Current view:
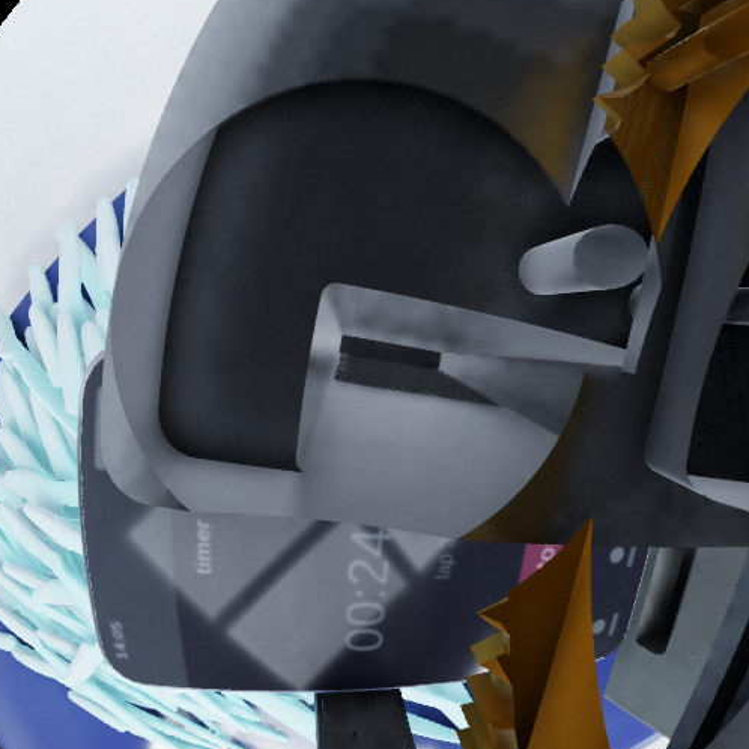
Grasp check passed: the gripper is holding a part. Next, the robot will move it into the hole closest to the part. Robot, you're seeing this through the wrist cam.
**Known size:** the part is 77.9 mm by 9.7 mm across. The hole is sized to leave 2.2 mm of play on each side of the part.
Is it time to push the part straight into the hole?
No. Tilt the part's back end 4.7° down in the image and 9.9° towards the camera, pivoting on its leading end. Shift the part 3.3 mm towards the camera. Then guide it straight in.
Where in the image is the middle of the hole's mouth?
(678, 545)
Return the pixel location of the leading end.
(642, 547)
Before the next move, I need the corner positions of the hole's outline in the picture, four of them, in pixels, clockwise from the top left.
(689, 422), (725, 430), (663, 658), (633, 641)
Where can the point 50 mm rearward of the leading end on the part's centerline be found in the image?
(500, 550)
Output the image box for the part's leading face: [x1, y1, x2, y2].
[613, 445, 673, 639]
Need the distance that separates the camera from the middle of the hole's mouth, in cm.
16.5 cm
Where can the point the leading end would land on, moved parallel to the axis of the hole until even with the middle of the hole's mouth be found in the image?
(669, 542)
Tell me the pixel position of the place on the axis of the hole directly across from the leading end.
(651, 550)
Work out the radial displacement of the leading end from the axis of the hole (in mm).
3.6 mm
